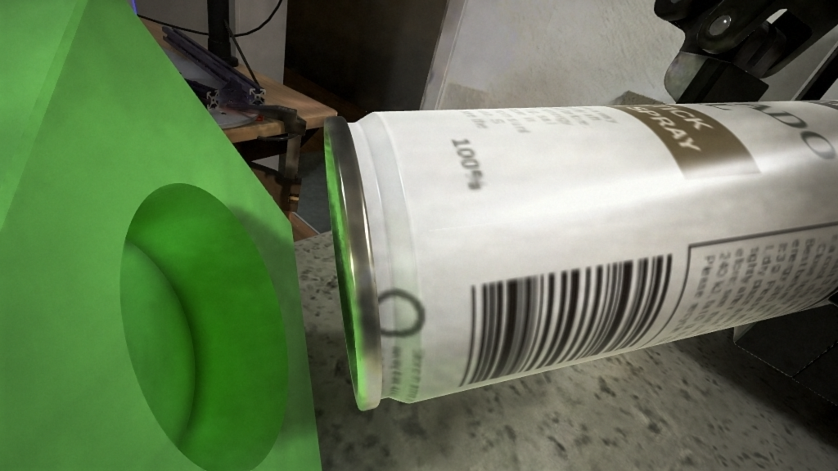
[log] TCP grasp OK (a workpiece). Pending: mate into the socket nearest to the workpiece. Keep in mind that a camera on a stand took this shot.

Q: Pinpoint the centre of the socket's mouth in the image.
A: [231, 317]

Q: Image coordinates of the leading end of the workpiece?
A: [339, 261]

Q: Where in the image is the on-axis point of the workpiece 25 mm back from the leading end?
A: [465, 245]

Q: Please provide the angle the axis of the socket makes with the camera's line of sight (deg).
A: 65°

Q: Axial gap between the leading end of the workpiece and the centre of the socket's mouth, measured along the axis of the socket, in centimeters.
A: 2.34 cm

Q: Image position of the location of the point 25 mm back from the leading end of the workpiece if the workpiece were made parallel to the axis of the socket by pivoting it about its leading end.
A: [468, 223]

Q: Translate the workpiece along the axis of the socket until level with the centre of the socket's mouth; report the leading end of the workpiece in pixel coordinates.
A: [213, 299]

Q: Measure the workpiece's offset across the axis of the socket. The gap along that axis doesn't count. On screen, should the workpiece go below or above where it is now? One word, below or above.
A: below

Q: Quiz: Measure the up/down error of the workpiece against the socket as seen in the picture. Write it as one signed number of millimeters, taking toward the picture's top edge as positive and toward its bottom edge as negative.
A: +4.1 mm

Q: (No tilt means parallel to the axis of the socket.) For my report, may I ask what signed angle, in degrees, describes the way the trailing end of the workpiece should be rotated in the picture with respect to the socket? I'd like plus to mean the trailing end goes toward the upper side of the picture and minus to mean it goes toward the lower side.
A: +9°

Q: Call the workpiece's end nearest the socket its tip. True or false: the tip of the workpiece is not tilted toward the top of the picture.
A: False

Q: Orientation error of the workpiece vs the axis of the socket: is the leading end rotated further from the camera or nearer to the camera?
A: nearer

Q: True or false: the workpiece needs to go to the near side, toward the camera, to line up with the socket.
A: False

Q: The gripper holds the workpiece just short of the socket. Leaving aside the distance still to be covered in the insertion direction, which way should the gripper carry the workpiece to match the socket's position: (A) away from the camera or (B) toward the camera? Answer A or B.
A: A
